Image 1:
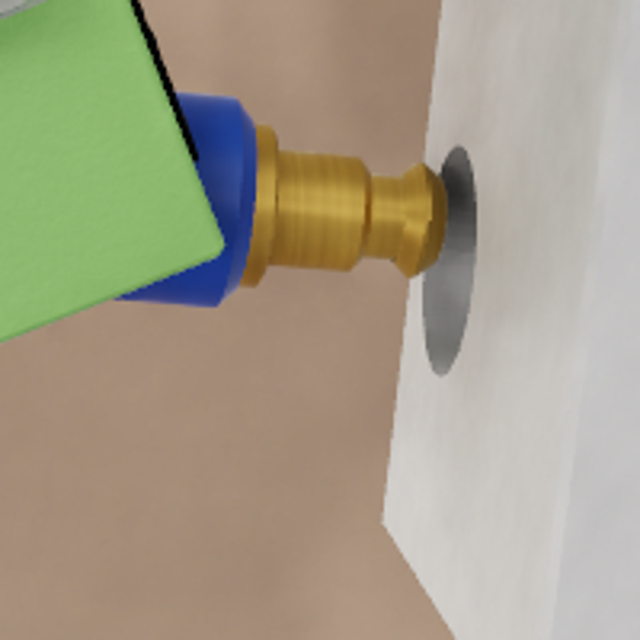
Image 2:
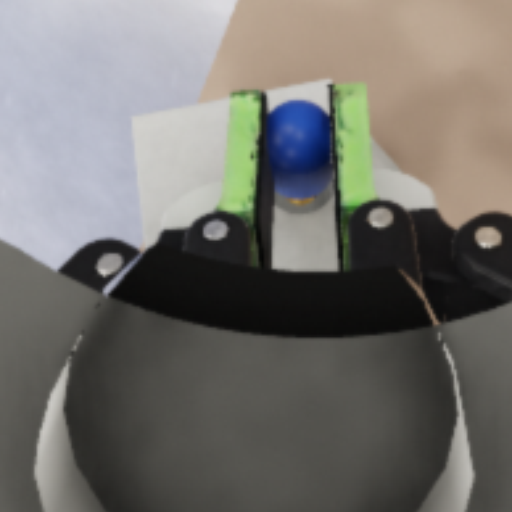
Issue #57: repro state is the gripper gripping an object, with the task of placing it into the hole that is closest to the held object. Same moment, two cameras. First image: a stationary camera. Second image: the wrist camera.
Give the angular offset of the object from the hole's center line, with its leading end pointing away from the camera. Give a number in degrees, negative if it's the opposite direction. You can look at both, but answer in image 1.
1
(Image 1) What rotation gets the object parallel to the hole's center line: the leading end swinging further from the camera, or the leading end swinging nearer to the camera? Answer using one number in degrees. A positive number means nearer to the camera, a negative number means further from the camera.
1
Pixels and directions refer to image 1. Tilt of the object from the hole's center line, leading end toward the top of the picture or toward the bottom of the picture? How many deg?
1° down
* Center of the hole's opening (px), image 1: (448, 261)
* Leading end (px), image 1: (437, 222)
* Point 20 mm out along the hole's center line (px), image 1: (217, 242)
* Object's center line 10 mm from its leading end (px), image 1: (321, 211)
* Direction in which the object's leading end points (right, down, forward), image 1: [0.99, 0.09, 0.08]
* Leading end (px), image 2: (300, 188)
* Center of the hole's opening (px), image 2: (300, 178)
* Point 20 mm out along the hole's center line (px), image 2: (300, 149)
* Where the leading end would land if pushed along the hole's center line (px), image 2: (300, 190)
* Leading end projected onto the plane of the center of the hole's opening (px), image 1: (454, 223)
